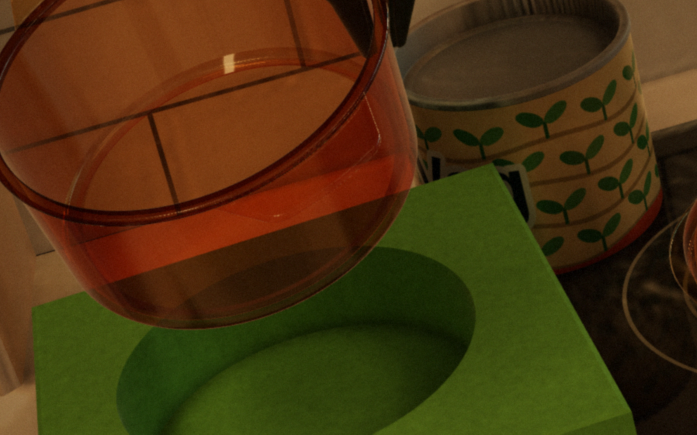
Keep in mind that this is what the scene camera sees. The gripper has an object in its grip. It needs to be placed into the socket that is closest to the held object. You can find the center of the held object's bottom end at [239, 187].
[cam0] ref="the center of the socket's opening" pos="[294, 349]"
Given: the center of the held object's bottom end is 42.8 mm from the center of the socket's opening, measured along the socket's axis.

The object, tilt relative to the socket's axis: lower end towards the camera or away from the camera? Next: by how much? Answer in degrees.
away, 16 degrees
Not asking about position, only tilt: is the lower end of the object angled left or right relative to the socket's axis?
right
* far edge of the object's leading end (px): [199, 77]
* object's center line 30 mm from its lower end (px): [193, 88]
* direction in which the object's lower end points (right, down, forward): [0.27, 0.67, 0.70]
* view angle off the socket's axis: 58 degrees
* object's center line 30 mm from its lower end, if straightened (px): [199, 64]
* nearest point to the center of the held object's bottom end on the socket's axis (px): [241, 187]
